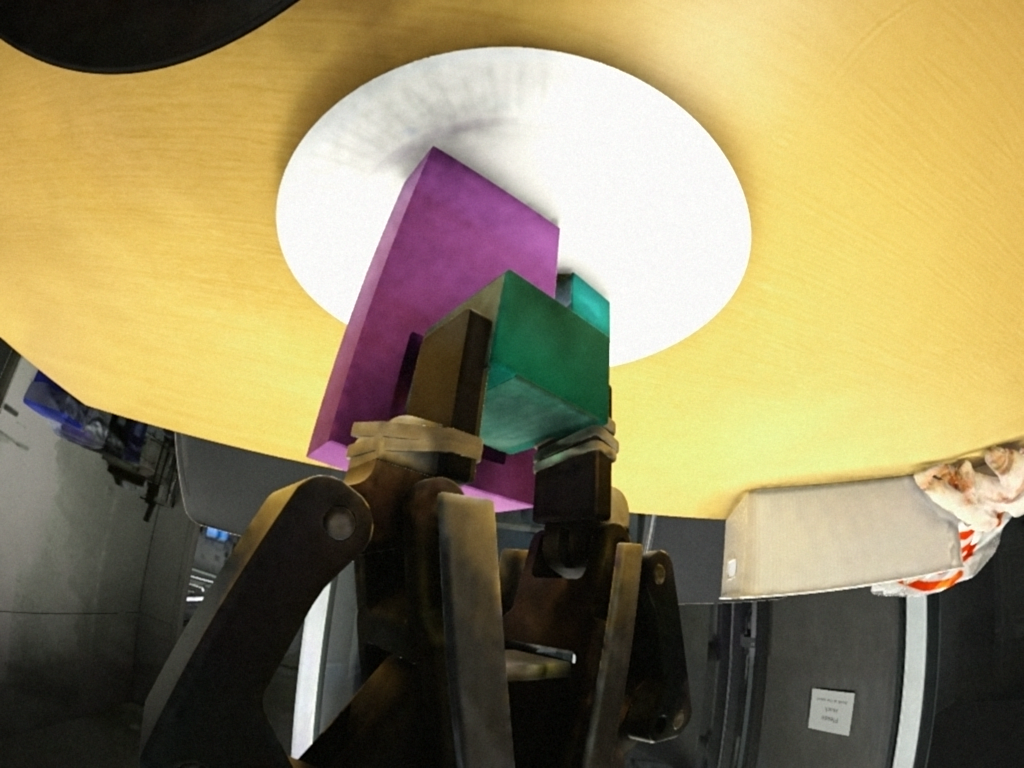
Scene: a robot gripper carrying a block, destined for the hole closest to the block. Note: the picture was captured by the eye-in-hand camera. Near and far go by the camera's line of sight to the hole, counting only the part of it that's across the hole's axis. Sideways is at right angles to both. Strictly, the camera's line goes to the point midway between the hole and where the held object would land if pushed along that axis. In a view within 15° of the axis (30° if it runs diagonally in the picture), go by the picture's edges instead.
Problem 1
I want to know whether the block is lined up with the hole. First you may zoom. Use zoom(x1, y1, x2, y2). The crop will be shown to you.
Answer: zoom(310, 220, 620, 530)
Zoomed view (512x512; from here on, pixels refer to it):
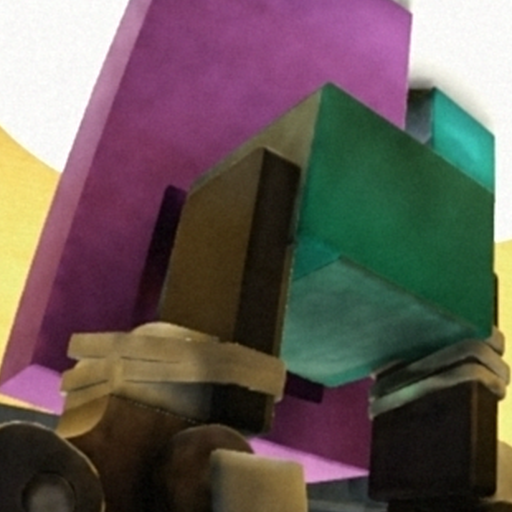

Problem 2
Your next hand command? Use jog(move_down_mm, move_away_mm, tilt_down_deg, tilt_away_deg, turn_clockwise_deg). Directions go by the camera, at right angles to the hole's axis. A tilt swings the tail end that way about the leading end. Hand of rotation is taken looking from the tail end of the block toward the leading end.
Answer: jog(0.2, 0.3, 0, -3, -1)

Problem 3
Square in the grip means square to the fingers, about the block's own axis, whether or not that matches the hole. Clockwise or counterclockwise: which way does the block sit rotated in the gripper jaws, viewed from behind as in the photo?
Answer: Clockwise

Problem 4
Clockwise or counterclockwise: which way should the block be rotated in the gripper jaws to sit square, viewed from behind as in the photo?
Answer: Counterclockwise
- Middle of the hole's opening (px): (244, 298)
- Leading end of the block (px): (260, 289)
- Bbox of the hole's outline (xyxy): [124, 181, 341, 409]
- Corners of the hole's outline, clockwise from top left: (165, 181), (341, 264), (321, 409), (124, 339)
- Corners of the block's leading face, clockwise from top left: (188, 180), (347, 264), (330, 393), (152, 319)
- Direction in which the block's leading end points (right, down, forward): [-0.64, 0.30, 0.71]
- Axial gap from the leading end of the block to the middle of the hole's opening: 6.2 mm
